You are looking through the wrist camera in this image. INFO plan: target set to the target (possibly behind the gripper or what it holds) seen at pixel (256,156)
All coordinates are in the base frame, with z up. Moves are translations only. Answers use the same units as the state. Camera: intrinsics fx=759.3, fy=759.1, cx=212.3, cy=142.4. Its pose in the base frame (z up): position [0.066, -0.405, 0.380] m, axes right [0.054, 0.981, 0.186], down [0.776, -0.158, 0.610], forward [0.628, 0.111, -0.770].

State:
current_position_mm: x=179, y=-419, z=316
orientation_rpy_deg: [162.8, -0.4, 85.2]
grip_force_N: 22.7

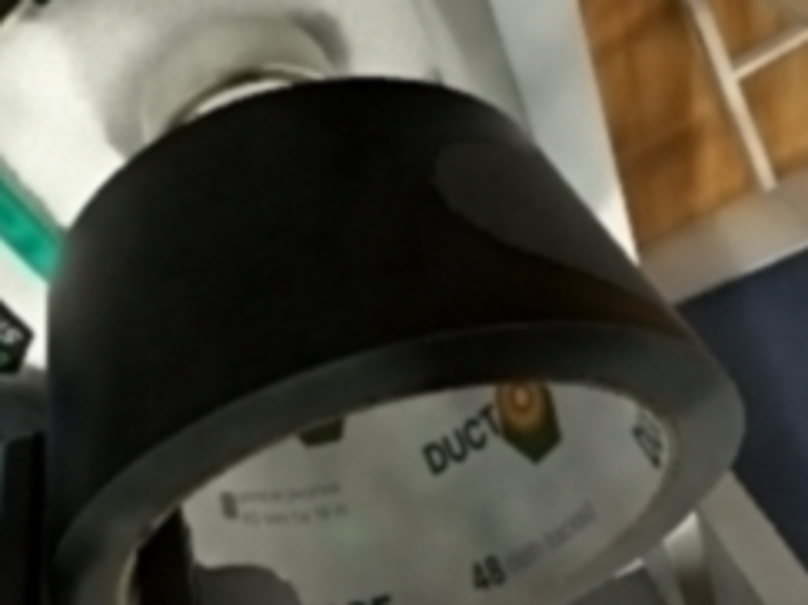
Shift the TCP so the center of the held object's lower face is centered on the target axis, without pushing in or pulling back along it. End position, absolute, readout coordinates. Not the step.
x=177, y=-420, z=316
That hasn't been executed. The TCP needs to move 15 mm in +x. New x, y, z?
x=194, y=-419, z=316
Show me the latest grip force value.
22.7 N
